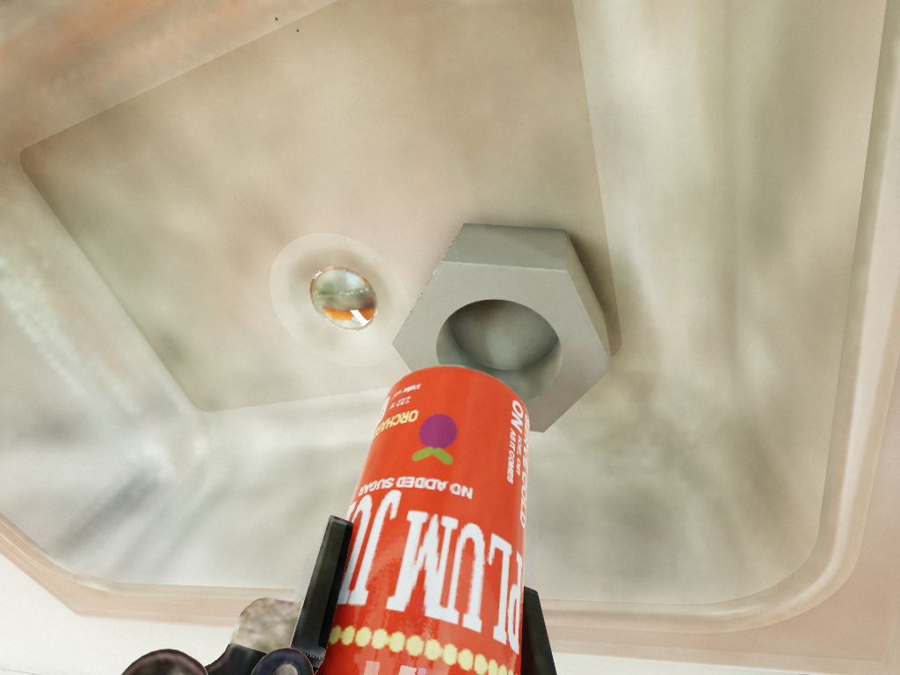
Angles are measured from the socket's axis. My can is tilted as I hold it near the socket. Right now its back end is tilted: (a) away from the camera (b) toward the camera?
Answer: a
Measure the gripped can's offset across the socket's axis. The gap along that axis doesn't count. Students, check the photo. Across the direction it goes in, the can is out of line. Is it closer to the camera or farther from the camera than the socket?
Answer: Farther
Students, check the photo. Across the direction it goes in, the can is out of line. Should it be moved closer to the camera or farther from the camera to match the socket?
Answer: Closer
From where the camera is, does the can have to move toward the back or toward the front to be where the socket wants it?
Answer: front
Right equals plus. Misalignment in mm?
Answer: -11.2 mm
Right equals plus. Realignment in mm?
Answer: 11.2 mm
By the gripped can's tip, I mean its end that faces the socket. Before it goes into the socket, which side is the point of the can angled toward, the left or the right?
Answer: It's angled toward the left.
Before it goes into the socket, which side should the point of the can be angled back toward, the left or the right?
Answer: It should be angled back toward the right.
